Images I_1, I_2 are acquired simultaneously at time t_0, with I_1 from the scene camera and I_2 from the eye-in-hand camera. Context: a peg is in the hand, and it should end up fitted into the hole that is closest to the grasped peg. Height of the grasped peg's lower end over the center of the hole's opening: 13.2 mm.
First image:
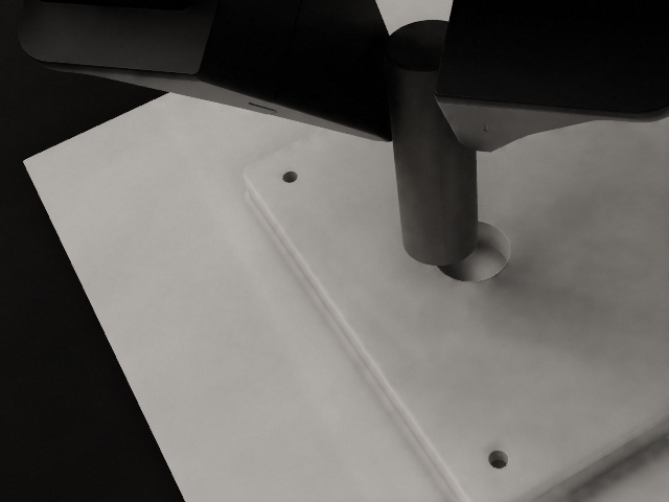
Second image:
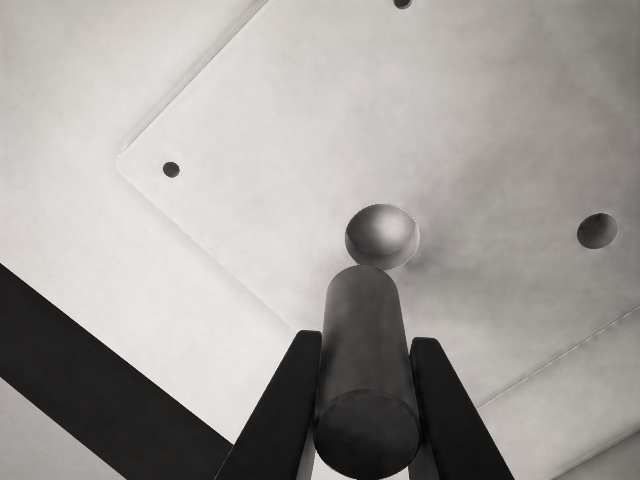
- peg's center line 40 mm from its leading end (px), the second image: x=365, y=402
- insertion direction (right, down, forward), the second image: [0.04, -0.44, 0.90]
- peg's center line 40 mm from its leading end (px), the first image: x=430, y=85
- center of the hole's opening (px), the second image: x=382, y=238
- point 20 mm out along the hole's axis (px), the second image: x=387, y=281
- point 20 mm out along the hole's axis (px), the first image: x=468, y=191
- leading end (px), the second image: x=362, y=297
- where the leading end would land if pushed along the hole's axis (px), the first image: x=443, y=276
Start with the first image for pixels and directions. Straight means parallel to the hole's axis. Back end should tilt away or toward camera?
toward
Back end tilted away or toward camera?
away
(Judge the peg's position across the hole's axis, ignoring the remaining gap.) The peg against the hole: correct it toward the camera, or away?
away
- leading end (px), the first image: x=440, y=240
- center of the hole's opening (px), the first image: x=471, y=250
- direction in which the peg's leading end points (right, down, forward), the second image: [0.05, -0.33, 0.94]
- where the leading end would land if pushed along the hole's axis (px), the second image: x=360, y=269
